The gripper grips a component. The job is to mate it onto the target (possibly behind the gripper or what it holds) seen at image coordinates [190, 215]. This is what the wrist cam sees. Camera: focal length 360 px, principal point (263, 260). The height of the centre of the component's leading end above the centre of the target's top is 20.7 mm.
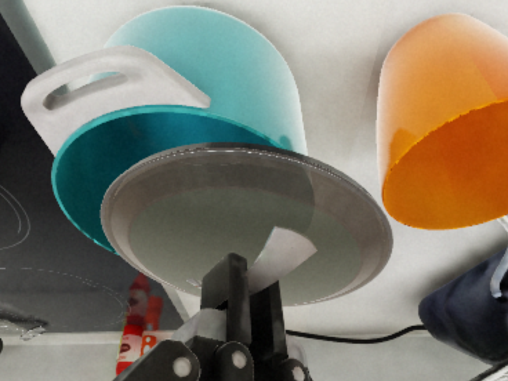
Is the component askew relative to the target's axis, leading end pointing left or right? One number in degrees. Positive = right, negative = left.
6

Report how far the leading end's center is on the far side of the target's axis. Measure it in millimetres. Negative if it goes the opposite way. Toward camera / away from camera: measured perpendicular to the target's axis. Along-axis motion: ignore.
-10.7

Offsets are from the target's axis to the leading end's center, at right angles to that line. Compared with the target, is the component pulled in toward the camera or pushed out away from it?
Pulled in

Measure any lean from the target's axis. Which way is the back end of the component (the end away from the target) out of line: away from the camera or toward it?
Away from the camera

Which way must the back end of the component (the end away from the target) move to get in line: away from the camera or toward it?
Toward it

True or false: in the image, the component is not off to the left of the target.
True

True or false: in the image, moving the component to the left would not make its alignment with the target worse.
True
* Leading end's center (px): (247, 244)
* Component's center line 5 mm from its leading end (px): (246, 255)
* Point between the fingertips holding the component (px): (239, 273)
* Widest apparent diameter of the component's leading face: 280 px
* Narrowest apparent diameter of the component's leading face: 153 px
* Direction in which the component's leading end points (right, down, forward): [0.09, -0.87, 0.48]
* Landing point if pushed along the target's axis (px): (247, 204)
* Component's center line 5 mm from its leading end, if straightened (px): (247, 255)
